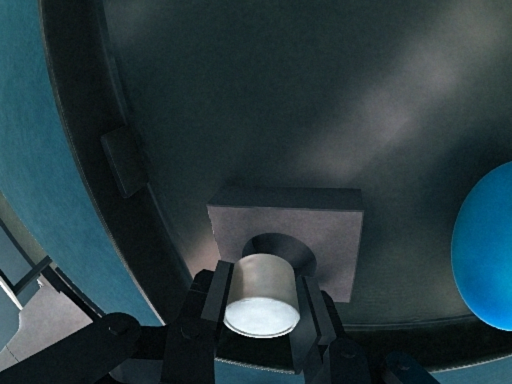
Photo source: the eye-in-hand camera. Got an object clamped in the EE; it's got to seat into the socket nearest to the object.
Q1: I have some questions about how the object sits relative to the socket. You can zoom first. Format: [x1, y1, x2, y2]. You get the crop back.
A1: [180, 170, 330, 320]
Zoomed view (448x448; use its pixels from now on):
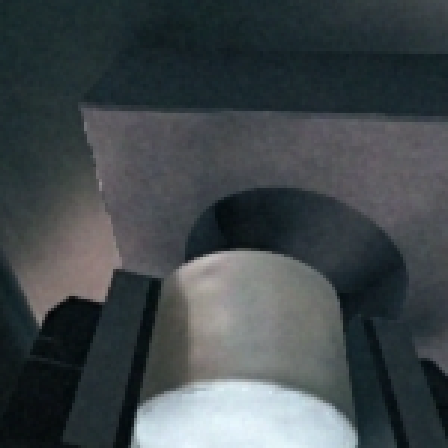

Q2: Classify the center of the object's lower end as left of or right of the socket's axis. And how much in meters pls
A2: left, 0.0048 m

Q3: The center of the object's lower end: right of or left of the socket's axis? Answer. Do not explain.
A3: left

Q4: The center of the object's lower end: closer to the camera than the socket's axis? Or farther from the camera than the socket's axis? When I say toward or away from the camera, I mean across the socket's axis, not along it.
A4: farther

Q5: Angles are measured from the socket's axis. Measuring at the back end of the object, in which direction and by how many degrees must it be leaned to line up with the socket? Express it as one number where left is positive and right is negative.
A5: +13°

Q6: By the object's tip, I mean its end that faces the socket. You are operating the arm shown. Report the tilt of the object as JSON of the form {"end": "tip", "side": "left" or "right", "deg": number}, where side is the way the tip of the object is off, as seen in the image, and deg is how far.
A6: {"end": "tip", "side": "left", "deg": 13}
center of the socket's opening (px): (294, 278)
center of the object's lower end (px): (248, 314)
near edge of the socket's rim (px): (324, 195)
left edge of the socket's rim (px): (186, 242)
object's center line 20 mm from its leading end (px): (241, 425)
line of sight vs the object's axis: 48 degrees
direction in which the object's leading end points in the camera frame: [0.06, -0.49, 0.87]
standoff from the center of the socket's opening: 0.0057 m
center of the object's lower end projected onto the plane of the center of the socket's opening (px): (257, 287)
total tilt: 13 degrees
